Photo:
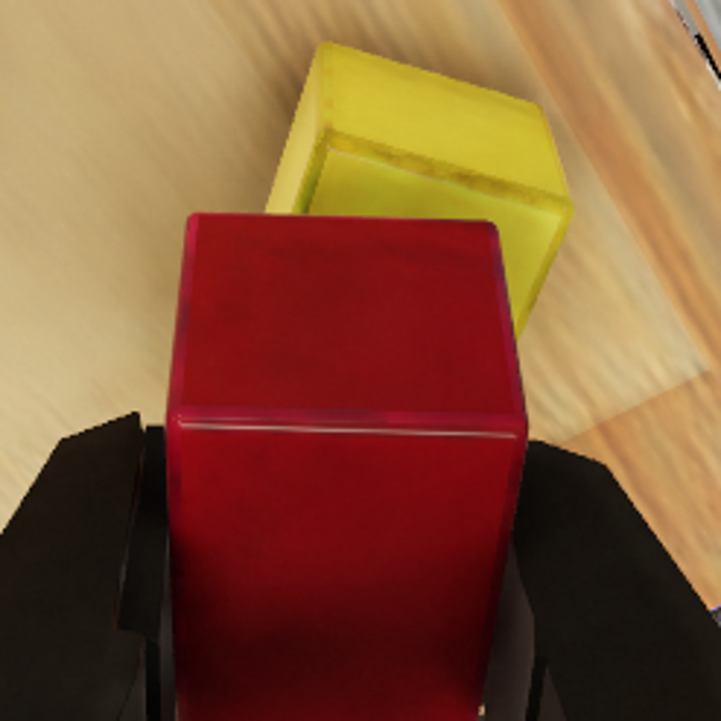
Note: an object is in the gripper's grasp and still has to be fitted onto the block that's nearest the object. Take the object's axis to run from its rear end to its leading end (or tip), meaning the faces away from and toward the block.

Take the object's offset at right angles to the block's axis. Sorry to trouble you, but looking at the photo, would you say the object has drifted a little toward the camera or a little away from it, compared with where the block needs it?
toward
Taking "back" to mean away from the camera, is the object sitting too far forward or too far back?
too far forward
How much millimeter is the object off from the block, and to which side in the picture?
3.9 mm to the left
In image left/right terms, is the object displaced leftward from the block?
Yes
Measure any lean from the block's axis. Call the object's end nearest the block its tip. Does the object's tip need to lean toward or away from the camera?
It needs to lean away from the camera.
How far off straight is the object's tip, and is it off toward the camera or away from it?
9°, toward the camera
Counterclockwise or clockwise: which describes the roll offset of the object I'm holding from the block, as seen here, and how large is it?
Counterclockwise, 15°.
